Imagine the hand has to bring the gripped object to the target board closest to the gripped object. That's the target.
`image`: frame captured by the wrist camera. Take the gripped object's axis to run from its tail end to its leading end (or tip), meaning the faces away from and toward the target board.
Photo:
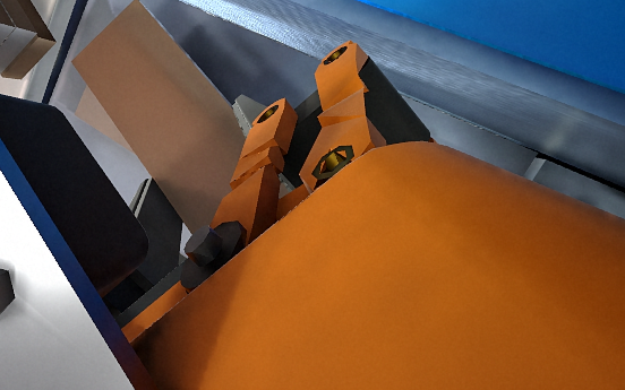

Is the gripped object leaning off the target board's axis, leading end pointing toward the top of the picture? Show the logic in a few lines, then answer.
Leading end at (222, 171)
10 mm back along its center line: (216, 170)
If it were straight, that would be at (214, 174)
The difference has a component of 3.5 px toward the top of the picture
At about 2.38 px/mm, that's 3.5 / 2.38 = 1.5 mm
Its tail end leans asin(1.5 / 10) = 9° that way, so its leading end points toward the bottom of the picture
So: No
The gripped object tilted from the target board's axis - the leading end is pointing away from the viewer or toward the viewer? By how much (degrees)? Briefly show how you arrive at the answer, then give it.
Leading end at (222, 171)
10 mm back along its center line: (216, 170)
If it were straight, that would be at (214, 174)
The difference has a component of 2.4 px toward the viewer
At about 2.19 px/mm, that's 2.4 / 2.19 = 1.1 mm
Its tail end leans asin(1.1 / 10) = 6° that way, so its leading end points away from the viewer
So: Away, 6 degrees
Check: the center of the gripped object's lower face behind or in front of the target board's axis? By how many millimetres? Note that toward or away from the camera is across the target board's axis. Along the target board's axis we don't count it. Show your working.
Leading end at (222, 171), target board at (211, 154)
Gap along the axis ≈ 18.7 mm
Pushed straight on, it lands at (235, 166)
Its miss has a component of 19.1 px toward the viewer
Scale that way ≈ 1.87 px/mm
Offset = 19.1 / 1.87 = 10.2 mm
So: In front, 10.2 mm
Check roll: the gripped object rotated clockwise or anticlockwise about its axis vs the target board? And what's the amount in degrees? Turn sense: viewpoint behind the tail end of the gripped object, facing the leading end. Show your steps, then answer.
Across its leading end, its midline runs from (186, 203) to (260, 138)
Matched to the target board, that would run from (198, 214) to (247, 127)
So it's rolled about 20° clockwise
So: Clockwise, 20 degrees
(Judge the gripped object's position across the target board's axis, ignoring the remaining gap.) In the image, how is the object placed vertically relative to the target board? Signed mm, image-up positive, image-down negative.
-9.3 mm
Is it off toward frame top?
No
